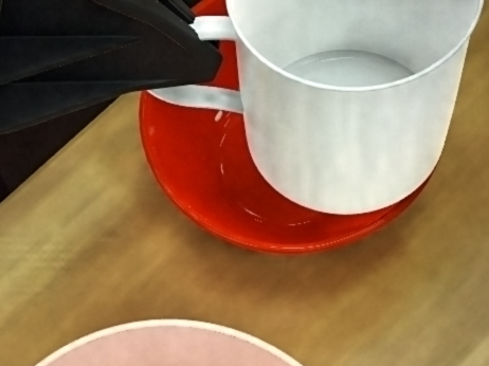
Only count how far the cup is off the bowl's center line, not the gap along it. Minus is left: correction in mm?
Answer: -19 mm
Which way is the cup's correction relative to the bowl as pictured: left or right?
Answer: Left
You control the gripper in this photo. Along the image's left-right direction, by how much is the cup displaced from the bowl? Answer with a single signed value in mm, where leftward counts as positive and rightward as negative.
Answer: -19 mm
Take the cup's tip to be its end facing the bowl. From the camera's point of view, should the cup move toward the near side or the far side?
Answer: Toward the far side.
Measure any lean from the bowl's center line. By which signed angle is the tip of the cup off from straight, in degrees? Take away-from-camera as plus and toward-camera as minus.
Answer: -6°
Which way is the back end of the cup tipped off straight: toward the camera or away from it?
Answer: The back end is tipped away from the camera.
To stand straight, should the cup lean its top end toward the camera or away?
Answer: toward
